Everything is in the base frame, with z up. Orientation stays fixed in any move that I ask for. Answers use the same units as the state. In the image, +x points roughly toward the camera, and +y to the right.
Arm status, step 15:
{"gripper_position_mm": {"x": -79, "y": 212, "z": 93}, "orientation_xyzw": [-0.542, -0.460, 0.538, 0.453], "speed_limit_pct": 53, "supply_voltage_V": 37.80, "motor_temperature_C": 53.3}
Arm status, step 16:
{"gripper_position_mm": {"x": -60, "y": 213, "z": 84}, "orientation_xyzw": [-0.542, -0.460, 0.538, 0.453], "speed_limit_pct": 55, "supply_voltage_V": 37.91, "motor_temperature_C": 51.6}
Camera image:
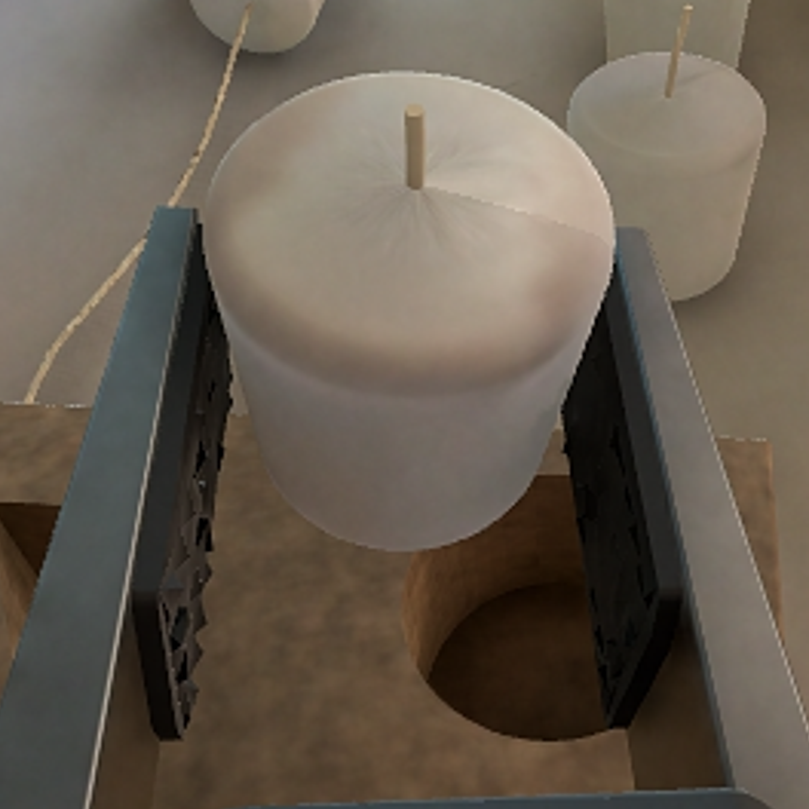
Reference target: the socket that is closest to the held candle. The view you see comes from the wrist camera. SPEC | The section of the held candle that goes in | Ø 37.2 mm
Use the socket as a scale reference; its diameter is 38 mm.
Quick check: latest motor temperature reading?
51.6 C

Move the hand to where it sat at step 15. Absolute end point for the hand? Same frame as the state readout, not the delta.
{"x": -79, "y": 212, "z": 93}

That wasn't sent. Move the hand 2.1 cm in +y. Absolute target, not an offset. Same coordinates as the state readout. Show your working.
Now at {"x": -60, "y": 213, "z": 84}
Move by {"x": 0, "y": 21, "z": 0}
x: -60 + 0 = -60
y: 213 + 21 = 234
z: 84 + 0 = 84
=> {"x": -60, "y": 234, "z": 84}

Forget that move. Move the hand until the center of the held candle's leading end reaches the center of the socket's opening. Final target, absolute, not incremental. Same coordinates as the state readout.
{"x": -50, "y": 229, "z": 60}
